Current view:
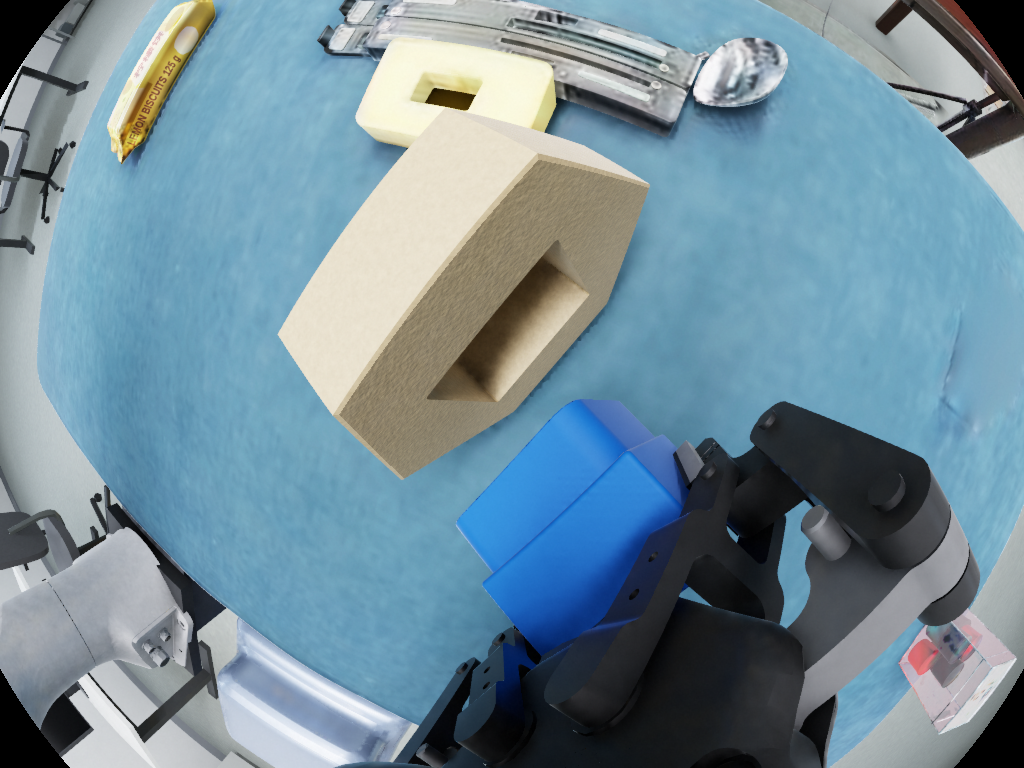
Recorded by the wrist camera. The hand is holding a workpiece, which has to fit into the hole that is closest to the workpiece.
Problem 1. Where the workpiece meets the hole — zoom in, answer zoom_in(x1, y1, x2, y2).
zoom_in(260, 220, 740, 700)
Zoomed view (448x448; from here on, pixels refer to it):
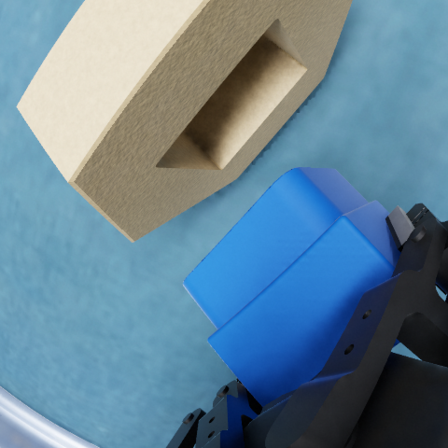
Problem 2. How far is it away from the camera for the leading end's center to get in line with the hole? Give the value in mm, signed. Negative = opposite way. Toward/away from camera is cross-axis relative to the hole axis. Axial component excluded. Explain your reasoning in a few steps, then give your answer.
Leading end at [265, 224], hole at [243, 109]
Gap along the axis ≈ 38.8 mm
Pushed straight in, it lands at [196, 155]
Its miss has a component of 2.8 px closer to the camera
Scale that way ≈ 0.86 px/mm
Offset = 2.8 / 0.86 = 3.3 mm
Answer: +3.3
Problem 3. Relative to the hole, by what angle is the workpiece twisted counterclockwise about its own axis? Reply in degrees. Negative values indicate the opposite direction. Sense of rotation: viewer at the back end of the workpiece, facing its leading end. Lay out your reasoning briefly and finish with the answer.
Across its leading end, its midline runs from [219, 272] to [318, 167]
Matched to the hole, that would run from [214, 273] to [321, 167]
So it's rolled about 7° counterclockwise
Answer: +7
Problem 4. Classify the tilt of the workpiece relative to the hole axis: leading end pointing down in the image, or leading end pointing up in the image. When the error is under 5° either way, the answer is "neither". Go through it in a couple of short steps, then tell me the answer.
Leading end at [265, 224]
30 mm back along its center line: [319, 284]
If it were straight, that would be at [323, 279]
The difference has a component of 5.0 px down in the image
At about 2.74 px/mm, that's 5.0 / 2.74 = 1.8 mm
Its back end leans asin(1.8 / 30) = 3° that way, so its leading end points up in the image
Answer: neither
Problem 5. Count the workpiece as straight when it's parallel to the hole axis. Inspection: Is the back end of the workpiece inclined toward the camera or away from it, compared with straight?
The back end is inclined 7° toward the camera.
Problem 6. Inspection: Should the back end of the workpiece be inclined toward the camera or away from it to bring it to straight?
The back end should be inclined 7° away from the camera.
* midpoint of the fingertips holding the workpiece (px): [346, 287]
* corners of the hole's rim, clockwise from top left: [277, 17], [307, 69], [222, 170], [154, 167]
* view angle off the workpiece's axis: 78°
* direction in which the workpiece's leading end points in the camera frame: [-0.62, -0.68, 0.39]
